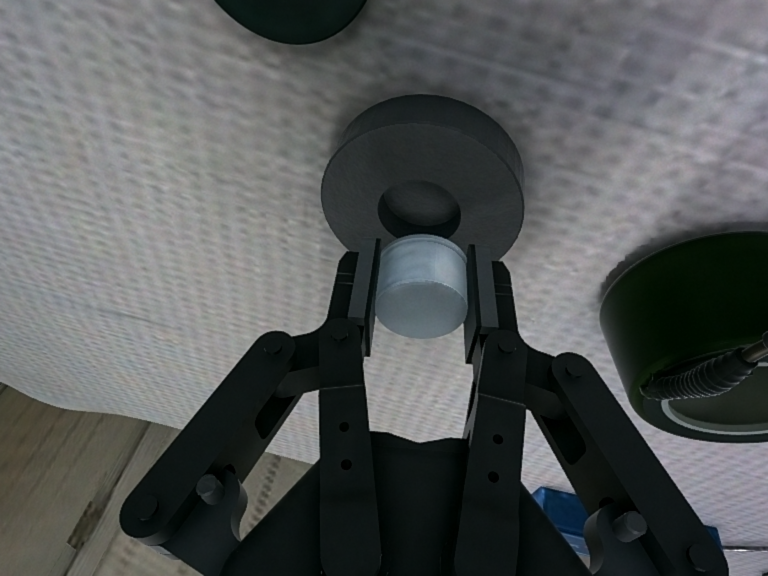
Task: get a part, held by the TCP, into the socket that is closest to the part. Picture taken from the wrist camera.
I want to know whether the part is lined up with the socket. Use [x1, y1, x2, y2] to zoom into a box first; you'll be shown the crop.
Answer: [320, 130, 530, 340]
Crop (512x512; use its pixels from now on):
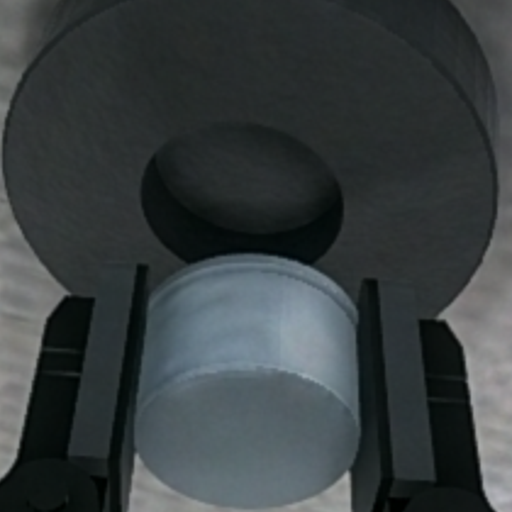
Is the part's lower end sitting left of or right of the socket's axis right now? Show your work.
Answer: Leading end at (249, 336), socket at (240, 206)
Gap along the axis ≈ 30.0 mm
Pushed straight in, it lands at (273, 208)
Its miss has a component of 32.9 px right
Scale that way ≈ 5.88 px/mm
Offset = 32.9 / 5.88 = 5.6 mm
=> Right
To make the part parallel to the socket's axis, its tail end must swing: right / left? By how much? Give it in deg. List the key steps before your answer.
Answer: Leading end at (249, 336)
20 mm back along its center line: (245, 437)
If it were straight, that would be at (229, 438)
The difference has a component of 15.3 px right
At about 7.07 px/mm, that's 15.3 / 7.07 = 2.2 mm
Its tail end leans asin(2.2 / 20) = 6° that way, so its leading end points left
=> 6° left
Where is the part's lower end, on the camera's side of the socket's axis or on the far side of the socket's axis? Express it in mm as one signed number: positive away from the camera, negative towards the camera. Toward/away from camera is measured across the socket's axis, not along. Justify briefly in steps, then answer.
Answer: Leading end at (249, 336), socket at (240, 206)
Gap along the axis ≈ 30.0 mm
Pushed straight in, it lands at (273, 208)
Its miss has a component of 4.1 px towards the camera
Scale that way ≈ 4.49 px/mm
Offset = 4.1 / 4.49 = 0.9 mm
=> -0.9
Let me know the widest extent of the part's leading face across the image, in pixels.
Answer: 223
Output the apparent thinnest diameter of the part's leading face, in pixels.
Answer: 156
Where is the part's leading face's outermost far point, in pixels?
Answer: (233, 408)
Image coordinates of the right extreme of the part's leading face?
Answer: (359, 350)
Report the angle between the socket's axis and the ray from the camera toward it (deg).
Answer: 41
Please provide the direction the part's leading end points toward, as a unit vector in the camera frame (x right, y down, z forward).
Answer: [0.08, -0.74, 0.66]
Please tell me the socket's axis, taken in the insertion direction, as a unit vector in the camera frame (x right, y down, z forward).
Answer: [0.19, -0.75, 0.63]
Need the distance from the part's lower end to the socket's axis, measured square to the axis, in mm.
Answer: 5.7
